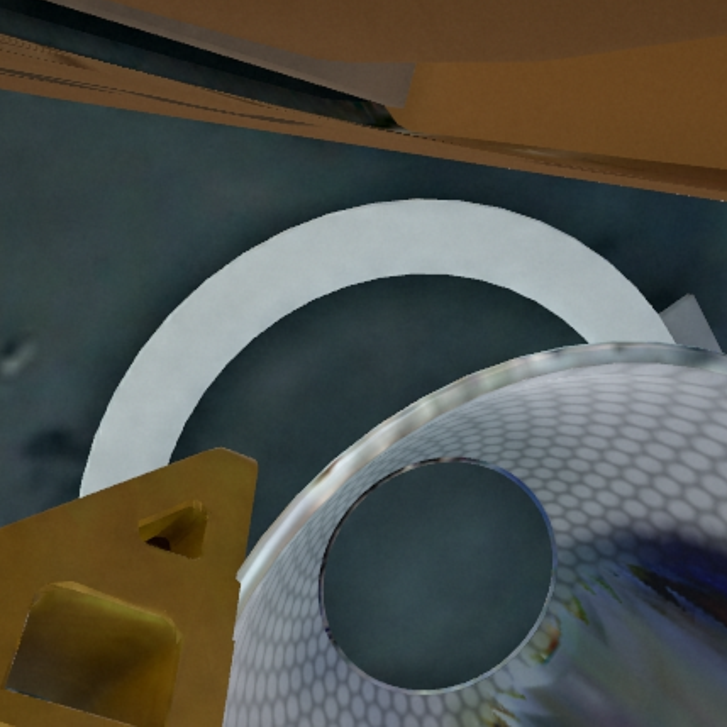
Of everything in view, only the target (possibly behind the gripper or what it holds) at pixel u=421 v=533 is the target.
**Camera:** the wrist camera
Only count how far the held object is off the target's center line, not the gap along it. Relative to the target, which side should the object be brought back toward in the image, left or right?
Right
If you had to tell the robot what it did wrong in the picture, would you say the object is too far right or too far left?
I'd say it's too far left.
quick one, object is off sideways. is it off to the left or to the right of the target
to the left
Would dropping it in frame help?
Yes
